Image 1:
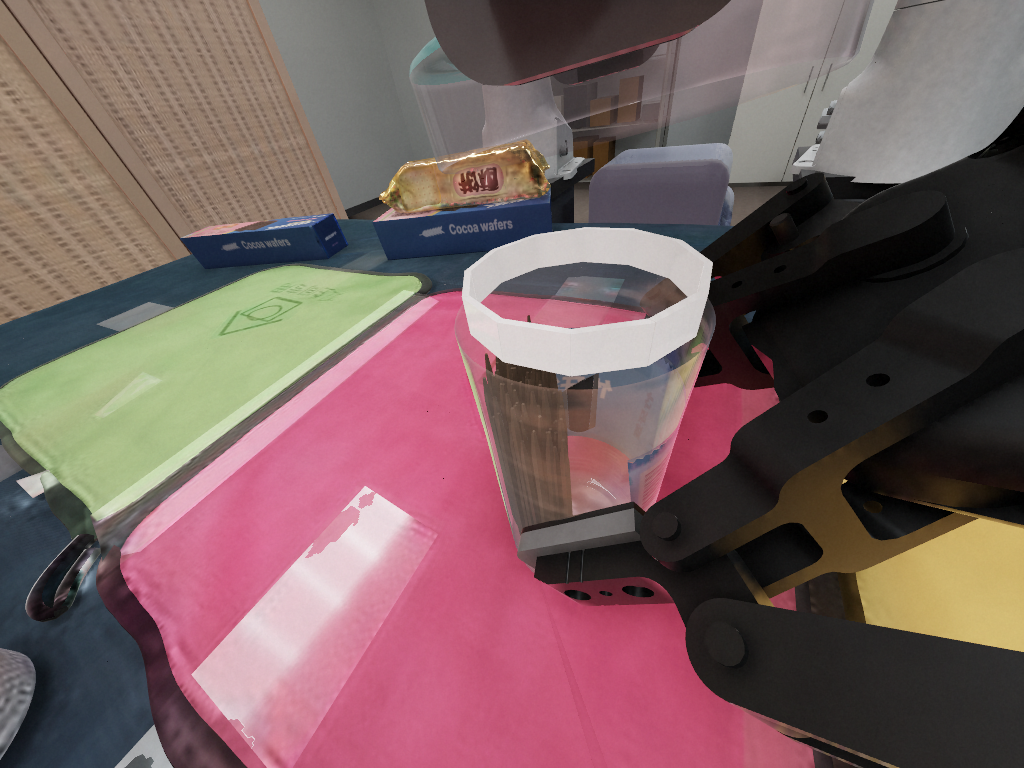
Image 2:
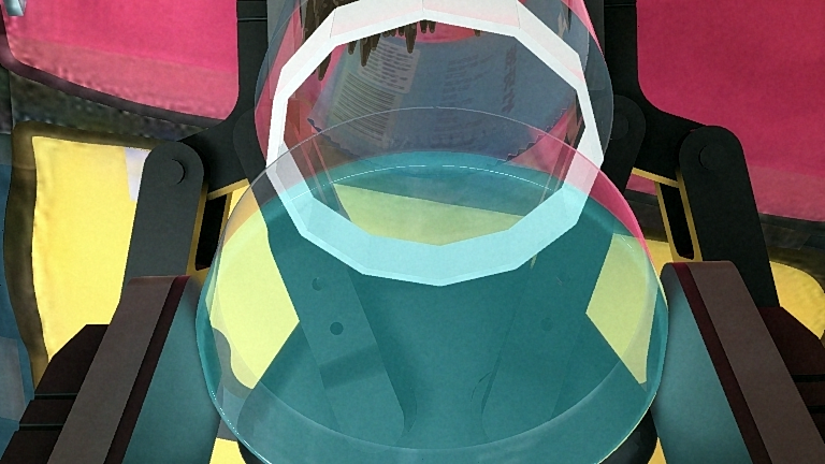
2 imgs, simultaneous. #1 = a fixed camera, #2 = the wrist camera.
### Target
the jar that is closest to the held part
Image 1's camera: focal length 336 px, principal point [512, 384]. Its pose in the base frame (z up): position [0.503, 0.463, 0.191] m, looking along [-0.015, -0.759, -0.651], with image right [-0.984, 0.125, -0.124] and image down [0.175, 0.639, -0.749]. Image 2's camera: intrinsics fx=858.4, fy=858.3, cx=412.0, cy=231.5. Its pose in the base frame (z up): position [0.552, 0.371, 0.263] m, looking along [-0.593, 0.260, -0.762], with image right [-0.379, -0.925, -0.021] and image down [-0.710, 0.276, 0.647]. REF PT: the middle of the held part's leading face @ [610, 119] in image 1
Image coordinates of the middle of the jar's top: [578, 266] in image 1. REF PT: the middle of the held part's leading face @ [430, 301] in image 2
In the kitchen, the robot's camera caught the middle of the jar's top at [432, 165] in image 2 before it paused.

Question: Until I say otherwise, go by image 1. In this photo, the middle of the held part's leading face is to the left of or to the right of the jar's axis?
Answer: Right
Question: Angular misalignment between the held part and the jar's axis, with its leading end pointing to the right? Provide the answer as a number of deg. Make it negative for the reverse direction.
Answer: 7
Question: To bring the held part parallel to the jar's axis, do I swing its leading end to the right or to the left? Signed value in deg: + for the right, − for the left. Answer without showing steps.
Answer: -7
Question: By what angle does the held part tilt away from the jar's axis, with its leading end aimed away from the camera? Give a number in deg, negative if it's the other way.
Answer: -1
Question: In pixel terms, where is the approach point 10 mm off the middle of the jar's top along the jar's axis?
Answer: [579, 212]
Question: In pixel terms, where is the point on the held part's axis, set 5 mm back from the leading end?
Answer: [608, 76]
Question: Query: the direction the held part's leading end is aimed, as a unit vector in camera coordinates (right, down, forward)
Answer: [0.24, 0.76, 0.61]
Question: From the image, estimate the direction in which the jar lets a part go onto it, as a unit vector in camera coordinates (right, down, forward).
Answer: [0.12, 0.75, 0.65]
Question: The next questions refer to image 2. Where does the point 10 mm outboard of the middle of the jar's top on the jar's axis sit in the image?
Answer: [432, 209]
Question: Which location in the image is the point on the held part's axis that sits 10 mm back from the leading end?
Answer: [431, 354]
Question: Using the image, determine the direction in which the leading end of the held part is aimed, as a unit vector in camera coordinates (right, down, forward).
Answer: [0.01, -0.55, 0.84]
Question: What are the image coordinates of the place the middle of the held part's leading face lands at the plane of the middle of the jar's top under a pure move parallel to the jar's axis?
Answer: [431, 191]
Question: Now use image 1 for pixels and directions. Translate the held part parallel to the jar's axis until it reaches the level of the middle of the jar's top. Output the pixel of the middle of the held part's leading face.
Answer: [602, 265]
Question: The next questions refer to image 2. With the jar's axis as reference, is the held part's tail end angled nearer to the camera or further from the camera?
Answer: Nearer
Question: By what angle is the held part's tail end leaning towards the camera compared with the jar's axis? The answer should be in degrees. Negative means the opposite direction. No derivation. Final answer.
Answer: 7
